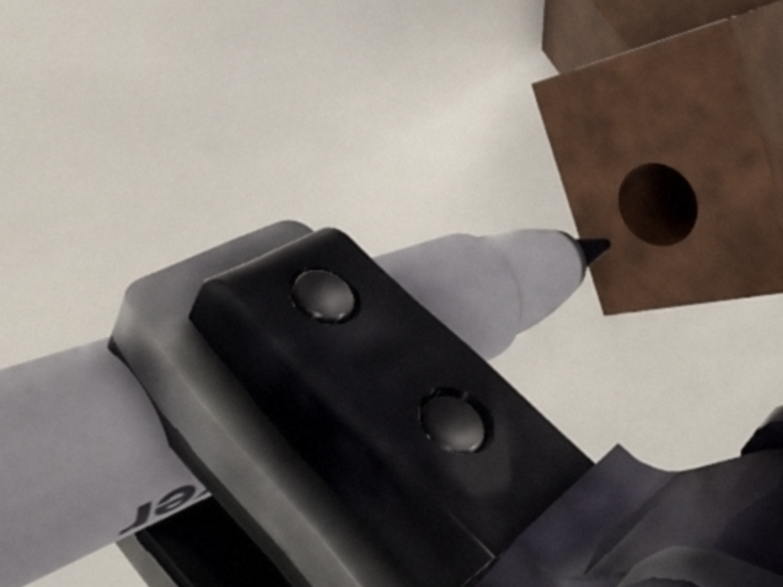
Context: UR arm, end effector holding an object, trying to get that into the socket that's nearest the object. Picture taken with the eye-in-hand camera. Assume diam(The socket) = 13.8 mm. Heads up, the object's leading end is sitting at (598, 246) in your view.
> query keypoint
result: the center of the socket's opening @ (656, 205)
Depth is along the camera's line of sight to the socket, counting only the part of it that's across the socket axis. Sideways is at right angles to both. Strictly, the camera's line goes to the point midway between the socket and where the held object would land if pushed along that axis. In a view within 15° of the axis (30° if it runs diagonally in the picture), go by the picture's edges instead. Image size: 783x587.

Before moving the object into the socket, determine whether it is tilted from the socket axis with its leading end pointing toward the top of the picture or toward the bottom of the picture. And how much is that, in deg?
7° down
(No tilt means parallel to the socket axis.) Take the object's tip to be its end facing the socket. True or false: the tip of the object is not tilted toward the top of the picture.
True
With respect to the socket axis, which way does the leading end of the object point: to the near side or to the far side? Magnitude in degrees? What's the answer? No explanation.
3° to the near side
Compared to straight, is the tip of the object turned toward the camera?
Yes
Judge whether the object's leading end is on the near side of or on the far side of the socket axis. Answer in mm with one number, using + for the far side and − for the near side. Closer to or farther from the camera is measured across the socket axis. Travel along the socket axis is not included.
-0.2
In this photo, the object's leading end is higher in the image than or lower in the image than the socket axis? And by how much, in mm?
0.5 mm lower
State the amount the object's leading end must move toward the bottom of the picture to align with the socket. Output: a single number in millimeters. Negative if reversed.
-0.5
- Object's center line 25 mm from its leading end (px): (482, 291)
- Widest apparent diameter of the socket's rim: 86 px
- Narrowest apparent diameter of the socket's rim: 75 px
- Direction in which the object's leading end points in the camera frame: [0.66, -0.24, 0.72]
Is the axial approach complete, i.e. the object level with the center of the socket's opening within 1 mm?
No
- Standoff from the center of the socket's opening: 20.3 mm
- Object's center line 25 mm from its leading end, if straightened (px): (501, 309)
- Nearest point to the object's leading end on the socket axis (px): (595, 244)
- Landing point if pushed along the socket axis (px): (659, 207)
